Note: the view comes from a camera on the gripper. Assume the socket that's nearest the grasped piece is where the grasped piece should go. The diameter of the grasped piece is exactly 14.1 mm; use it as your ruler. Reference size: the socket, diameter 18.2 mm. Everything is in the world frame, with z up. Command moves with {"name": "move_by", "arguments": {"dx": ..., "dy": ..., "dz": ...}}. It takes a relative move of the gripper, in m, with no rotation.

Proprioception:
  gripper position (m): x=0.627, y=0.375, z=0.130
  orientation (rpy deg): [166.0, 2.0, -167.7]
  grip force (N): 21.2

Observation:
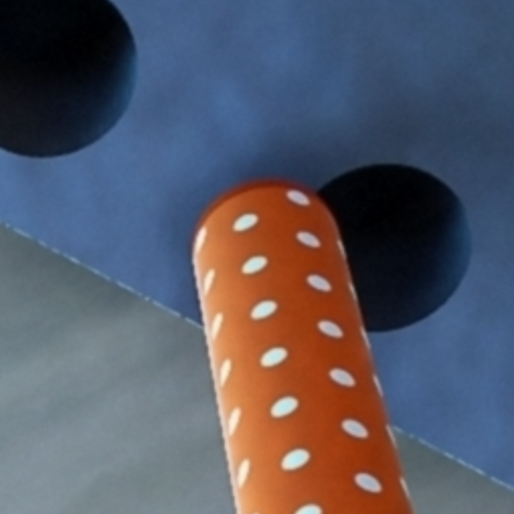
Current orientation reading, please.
[166.0, 2.0, -167.7]
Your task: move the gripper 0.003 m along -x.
{"name": "move_by", "arguments": {"dx": -0.003, "dy": 0.000, "dz": 0.000}}
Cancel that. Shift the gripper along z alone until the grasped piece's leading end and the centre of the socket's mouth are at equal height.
{"name": "move_by", "arguments": {"dx": 0.000, "dy": 0.000, "dz": -0.006}}
